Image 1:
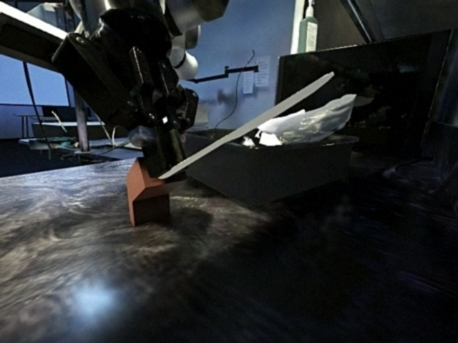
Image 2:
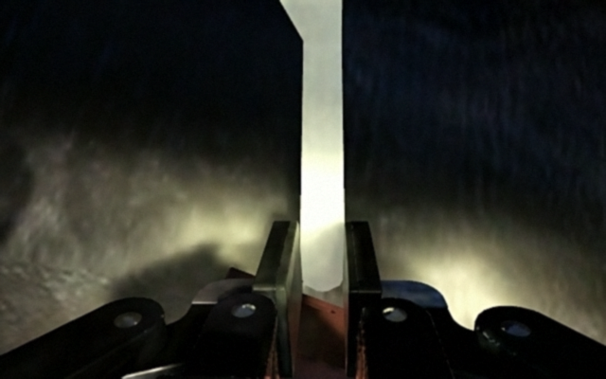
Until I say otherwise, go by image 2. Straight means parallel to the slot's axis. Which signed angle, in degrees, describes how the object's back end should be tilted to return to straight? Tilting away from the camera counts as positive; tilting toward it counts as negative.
+8°
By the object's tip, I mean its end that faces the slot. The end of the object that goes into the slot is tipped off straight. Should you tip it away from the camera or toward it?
toward
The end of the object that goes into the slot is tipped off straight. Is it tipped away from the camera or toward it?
away
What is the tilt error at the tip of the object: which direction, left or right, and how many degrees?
Right, 22°
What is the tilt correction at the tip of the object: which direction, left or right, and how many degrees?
Left, 22°
